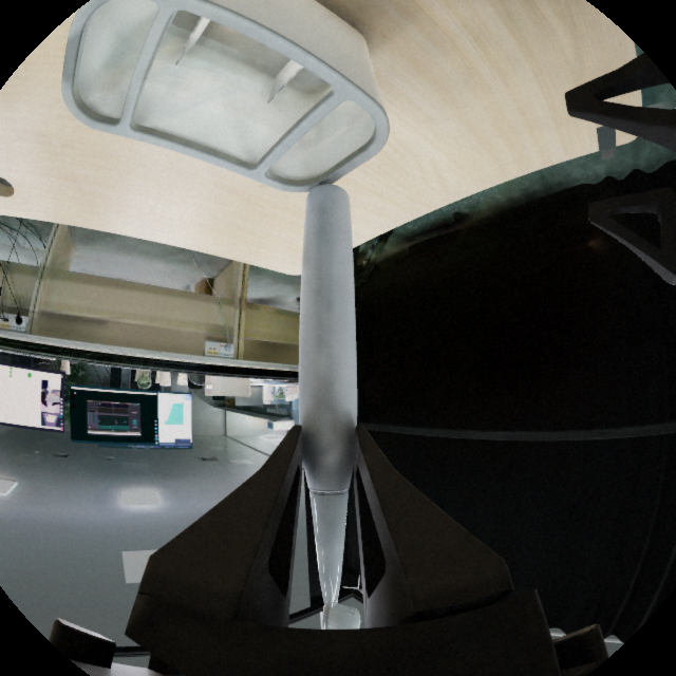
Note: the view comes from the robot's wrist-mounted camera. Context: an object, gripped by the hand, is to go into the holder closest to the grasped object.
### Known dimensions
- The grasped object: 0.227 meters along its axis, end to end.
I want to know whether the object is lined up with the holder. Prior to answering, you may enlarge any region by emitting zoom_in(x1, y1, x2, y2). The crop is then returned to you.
zoom_in(180, 30, 520, 370)
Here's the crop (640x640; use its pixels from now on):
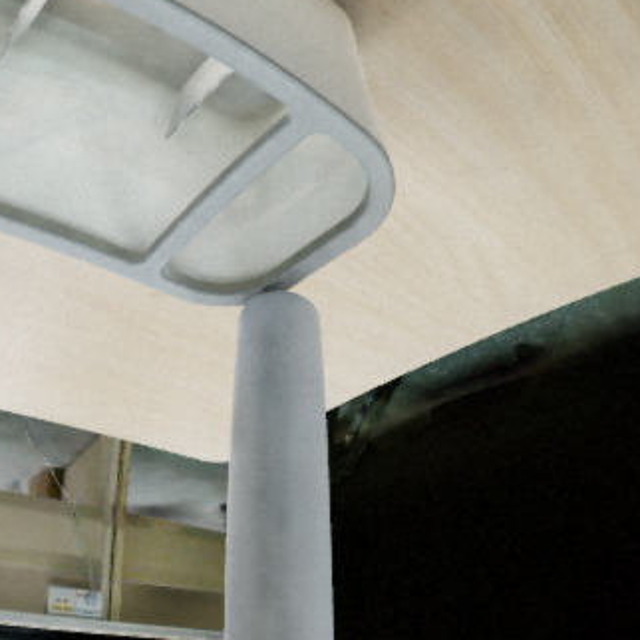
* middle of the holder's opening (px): (268, 233)
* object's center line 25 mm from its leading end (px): (278, 380)
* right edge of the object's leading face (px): (319, 318)
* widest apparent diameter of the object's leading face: 81 px
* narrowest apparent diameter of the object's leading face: 56 px
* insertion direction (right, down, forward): [-0.01, -0.98, 0.18]
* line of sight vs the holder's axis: 43 degrees
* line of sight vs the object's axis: 45 degrees
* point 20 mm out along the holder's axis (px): (266, 288)
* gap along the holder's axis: 5 mm
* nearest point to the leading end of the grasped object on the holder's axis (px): (267, 246)
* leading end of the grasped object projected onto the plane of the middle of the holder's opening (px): (279, 305)
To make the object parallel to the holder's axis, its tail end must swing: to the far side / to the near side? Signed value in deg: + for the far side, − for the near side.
7
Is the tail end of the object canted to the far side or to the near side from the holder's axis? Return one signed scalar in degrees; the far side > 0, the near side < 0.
-7
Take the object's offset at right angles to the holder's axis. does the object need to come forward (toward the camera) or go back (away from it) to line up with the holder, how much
forward, 31 mm
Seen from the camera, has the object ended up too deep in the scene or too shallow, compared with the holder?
Too deep
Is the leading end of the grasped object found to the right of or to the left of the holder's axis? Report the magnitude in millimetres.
4 mm right
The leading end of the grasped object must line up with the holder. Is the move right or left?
left
